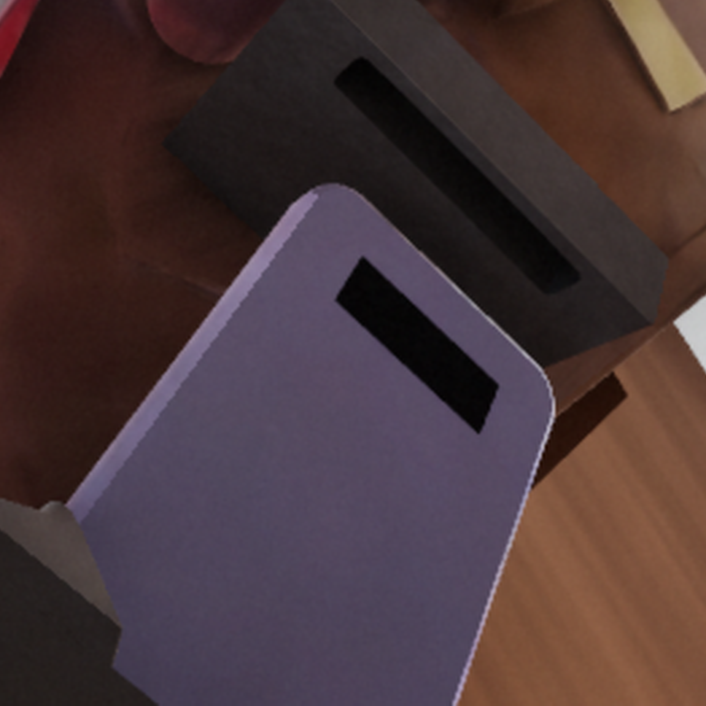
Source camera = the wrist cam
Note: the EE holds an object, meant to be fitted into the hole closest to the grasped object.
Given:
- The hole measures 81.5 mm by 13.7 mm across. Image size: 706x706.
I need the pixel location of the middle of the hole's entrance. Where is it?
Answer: (458, 179)
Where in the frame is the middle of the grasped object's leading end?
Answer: (438, 285)
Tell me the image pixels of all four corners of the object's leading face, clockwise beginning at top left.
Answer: (324, 196), (349, 178), (552, 374), (520, 383)
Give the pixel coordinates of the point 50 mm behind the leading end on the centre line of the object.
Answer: (347, 459)
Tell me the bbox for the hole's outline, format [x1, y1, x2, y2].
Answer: [331, 52, 587, 297]
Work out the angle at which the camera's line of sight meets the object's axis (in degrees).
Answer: 52°
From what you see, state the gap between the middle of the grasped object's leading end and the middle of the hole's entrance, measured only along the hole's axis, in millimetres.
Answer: 27.7 mm
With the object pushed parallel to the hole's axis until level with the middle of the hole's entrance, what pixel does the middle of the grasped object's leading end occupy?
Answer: (474, 217)
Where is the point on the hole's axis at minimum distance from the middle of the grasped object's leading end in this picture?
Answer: (420, 245)
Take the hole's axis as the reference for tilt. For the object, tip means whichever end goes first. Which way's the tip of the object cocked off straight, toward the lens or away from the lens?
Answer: Toward
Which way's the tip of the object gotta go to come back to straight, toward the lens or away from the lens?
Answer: Away
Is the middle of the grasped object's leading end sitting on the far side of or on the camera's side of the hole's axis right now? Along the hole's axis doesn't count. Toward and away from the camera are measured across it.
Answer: far side
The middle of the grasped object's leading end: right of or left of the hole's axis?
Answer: right
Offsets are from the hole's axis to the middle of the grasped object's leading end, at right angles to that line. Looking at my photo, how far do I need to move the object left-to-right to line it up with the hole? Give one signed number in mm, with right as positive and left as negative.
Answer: -8.0 mm
